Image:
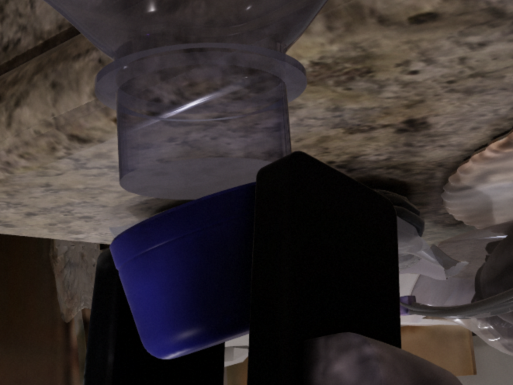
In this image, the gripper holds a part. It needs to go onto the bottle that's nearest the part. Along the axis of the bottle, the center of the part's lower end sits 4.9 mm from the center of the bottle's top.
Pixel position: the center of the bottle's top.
(206, 180)

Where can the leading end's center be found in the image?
(209, 211)

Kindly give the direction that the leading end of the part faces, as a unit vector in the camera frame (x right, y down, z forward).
[-0.33, -0.93, 0.16]

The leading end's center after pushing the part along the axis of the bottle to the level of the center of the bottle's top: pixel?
(208, 179)

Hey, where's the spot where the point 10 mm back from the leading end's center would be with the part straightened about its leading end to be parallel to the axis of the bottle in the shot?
(213, 279)

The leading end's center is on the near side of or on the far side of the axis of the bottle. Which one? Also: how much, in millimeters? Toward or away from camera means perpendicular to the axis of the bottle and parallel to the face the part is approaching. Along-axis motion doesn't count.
1 mm to the near side

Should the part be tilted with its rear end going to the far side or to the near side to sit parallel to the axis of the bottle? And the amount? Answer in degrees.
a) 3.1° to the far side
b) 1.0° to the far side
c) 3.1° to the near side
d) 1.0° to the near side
c

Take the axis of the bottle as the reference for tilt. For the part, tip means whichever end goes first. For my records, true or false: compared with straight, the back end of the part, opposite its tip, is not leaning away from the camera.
False

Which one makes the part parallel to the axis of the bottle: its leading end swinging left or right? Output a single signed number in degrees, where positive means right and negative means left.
15.4
